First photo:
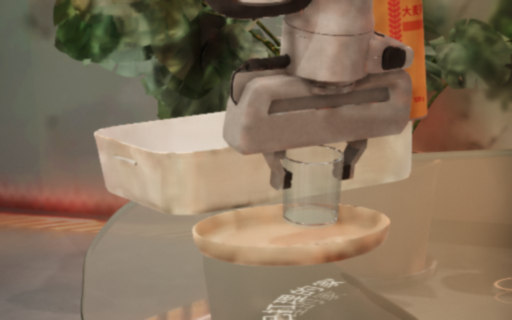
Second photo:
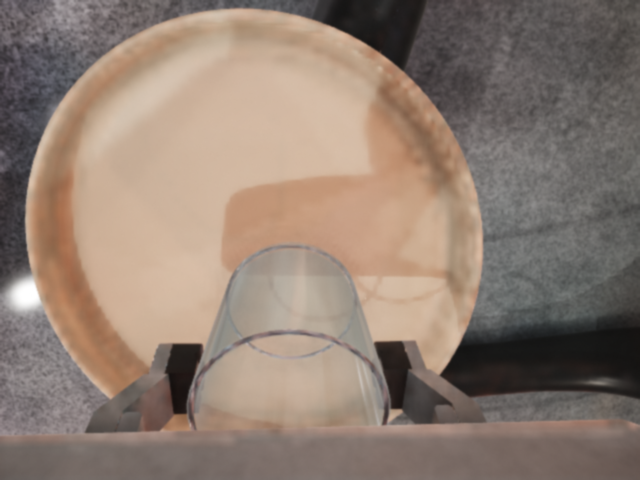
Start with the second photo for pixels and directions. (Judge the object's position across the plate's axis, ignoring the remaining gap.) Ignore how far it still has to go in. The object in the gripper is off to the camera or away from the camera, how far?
Away from the camera, 15.1 mm.
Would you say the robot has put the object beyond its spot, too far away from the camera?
Yes
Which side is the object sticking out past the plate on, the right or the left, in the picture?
right
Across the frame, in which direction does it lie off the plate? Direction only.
right
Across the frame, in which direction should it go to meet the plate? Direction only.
left
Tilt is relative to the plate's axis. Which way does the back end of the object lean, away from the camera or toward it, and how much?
Away from the camera, 10 degrees.
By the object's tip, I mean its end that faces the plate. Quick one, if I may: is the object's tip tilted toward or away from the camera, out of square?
Toward
